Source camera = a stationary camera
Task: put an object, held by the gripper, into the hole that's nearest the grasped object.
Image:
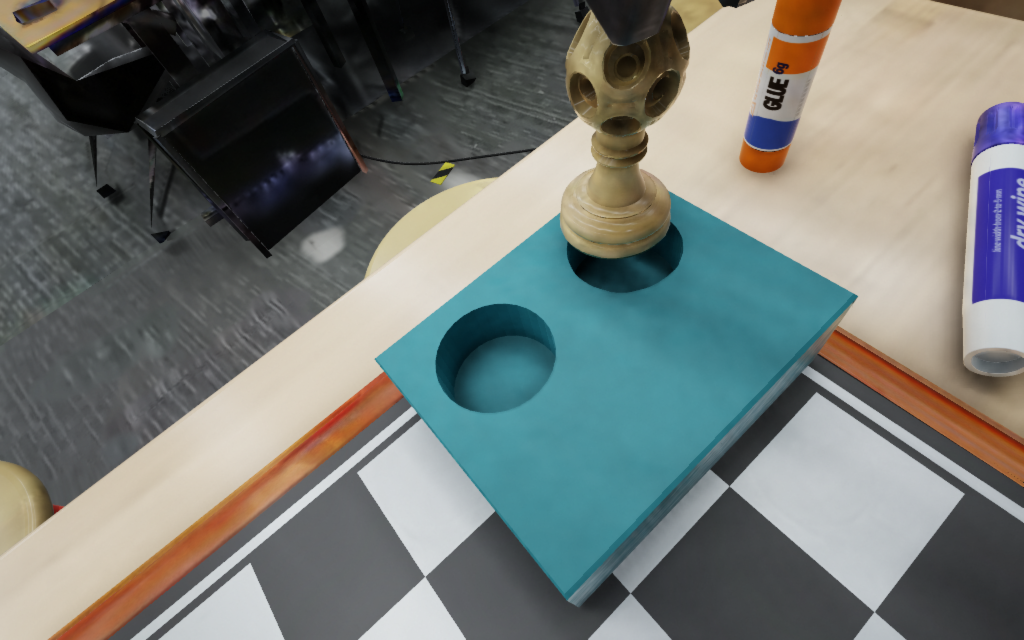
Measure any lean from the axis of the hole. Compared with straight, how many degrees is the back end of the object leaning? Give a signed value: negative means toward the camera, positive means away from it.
+3°

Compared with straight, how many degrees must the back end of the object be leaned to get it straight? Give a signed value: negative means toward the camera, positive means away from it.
-3°

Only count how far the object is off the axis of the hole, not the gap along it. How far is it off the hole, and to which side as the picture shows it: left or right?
3 mm to the left

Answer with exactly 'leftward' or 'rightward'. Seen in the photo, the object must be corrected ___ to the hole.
rightward

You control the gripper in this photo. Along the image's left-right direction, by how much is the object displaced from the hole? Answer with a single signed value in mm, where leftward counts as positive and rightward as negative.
+3 mm

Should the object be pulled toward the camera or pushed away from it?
pulled

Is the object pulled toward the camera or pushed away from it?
pushed

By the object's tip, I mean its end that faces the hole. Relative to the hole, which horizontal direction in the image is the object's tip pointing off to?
Left

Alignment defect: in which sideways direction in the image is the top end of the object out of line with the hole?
Right

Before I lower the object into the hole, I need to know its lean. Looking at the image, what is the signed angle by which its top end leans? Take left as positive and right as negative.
-3°
